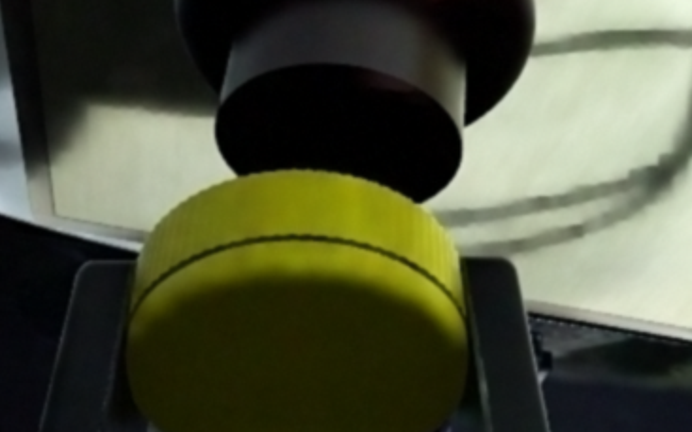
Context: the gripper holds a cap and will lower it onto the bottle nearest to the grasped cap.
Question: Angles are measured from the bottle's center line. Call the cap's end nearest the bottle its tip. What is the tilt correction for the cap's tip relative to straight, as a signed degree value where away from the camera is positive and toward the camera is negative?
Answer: -12°

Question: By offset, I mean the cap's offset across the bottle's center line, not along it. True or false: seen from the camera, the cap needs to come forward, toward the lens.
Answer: True

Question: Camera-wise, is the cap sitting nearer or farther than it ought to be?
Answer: farther

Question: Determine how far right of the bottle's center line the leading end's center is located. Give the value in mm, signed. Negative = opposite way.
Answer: -2.4

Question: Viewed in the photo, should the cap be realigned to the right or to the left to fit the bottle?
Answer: Right

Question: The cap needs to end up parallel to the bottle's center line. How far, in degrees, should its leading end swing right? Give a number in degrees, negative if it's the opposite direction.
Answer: 5

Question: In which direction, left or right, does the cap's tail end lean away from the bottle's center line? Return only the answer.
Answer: right
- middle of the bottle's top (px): (337, 147)
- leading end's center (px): (299, 287)
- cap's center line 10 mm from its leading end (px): (298, 353)
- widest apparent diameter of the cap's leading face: 326 px
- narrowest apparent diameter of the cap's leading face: 214 px
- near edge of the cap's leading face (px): (311, 168)
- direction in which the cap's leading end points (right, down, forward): [-0.02, -0.69, 0.73]
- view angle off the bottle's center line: 53°
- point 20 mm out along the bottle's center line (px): (320, 282)

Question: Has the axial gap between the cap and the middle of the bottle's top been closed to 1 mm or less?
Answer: no
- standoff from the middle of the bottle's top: 17.7 mm
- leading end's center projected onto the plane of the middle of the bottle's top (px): (316, 172)
